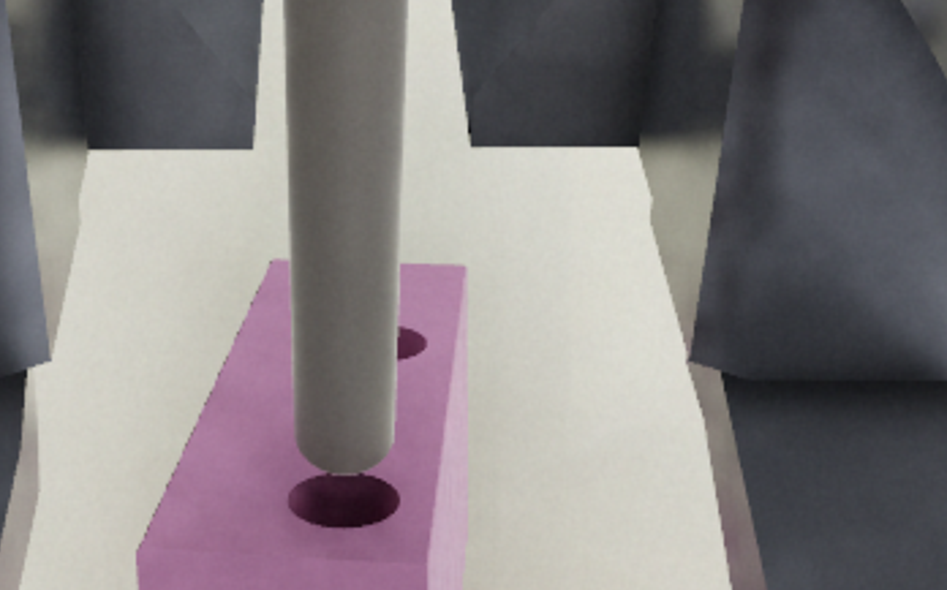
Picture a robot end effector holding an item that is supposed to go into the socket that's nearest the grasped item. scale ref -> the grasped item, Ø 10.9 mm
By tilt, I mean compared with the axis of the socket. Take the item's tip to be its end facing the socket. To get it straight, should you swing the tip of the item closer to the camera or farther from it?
closer

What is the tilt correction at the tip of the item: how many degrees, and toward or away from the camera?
24° toward the camera

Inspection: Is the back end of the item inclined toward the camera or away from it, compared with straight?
The back end is inclined 24° toward the camera.
